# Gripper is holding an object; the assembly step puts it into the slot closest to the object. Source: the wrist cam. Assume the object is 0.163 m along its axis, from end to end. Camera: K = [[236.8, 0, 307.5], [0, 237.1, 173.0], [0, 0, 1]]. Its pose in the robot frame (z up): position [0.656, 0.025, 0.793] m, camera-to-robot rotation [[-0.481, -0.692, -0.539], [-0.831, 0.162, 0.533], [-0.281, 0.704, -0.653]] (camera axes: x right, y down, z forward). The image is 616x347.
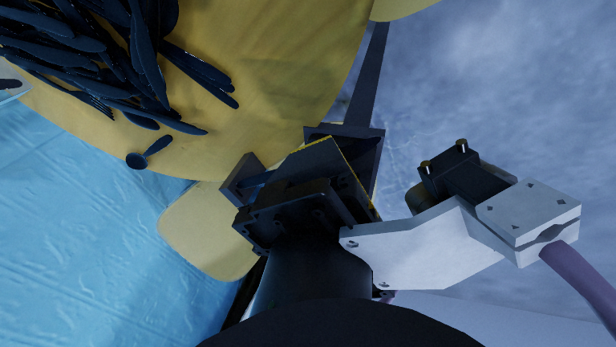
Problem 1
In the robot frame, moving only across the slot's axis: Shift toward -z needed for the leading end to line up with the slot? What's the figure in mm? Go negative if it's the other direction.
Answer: -4.7
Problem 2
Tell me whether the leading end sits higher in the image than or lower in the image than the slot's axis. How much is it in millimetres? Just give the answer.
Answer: 7.7 mm higher
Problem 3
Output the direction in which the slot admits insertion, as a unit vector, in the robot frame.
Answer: [0.00, 1.00, 0.00]
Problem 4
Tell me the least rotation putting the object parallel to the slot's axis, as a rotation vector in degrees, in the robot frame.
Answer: [-4, 0, -1]
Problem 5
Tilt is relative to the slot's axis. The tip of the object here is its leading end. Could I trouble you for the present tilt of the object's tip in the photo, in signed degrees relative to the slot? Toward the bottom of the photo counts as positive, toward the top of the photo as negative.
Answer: +4°
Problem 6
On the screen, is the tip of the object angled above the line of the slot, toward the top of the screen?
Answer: No
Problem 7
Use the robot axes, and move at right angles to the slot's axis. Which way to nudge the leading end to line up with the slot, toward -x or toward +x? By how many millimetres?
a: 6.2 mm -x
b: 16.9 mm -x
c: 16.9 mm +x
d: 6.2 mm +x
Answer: a
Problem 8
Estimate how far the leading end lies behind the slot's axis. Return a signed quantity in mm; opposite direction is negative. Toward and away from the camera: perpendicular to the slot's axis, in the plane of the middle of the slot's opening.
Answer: -0.5
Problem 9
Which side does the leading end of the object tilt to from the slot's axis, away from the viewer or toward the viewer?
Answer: toward
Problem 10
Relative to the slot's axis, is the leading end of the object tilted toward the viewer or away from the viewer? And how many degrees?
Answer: 2° toward
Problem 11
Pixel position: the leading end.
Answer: (237, 186)
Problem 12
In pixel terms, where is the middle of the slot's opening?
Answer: (239, 193)
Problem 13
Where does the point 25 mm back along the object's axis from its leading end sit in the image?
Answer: (254, 181)
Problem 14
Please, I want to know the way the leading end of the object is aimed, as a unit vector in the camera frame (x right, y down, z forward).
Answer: [-0.84, 0.23, 0.50]
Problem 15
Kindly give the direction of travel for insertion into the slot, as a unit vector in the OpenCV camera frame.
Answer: [-0.83, 0.16, 0.53]
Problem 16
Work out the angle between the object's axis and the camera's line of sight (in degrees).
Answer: 44
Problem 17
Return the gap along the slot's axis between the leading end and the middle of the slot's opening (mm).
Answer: 0.4
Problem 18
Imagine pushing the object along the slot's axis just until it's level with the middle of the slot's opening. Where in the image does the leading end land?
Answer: (237, 186)
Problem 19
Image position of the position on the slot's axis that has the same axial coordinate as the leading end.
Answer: (239, 193)
